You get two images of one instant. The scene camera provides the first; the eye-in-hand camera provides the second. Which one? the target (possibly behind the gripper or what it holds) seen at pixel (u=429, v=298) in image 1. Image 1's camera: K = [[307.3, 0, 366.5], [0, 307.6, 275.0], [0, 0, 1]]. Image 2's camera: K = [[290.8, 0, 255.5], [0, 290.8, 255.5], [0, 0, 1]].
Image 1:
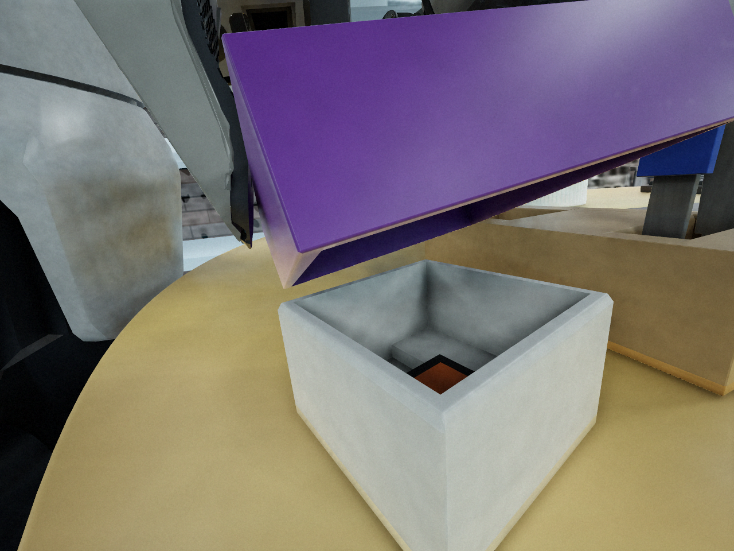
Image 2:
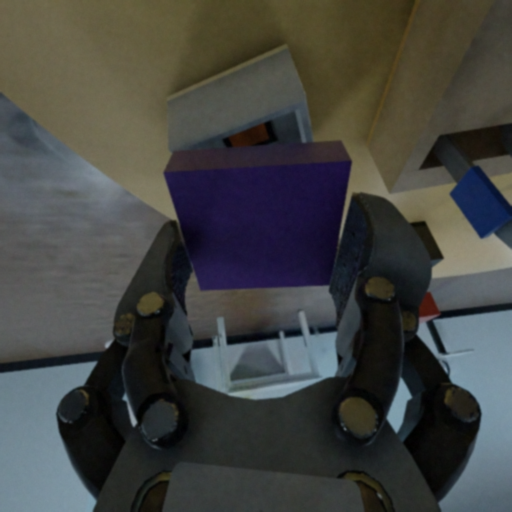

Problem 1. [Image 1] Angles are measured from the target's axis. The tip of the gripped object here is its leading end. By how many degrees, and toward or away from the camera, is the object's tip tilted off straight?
12 degrees, toward the camera.
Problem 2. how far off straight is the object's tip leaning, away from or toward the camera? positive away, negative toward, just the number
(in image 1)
-12°
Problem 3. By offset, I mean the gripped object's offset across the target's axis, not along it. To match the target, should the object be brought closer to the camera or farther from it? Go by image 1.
Farther
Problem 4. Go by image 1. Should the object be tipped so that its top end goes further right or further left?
right
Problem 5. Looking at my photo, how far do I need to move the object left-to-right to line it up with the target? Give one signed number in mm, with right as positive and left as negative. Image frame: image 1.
-3.0 mm
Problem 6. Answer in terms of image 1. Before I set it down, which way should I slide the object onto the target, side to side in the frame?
Left
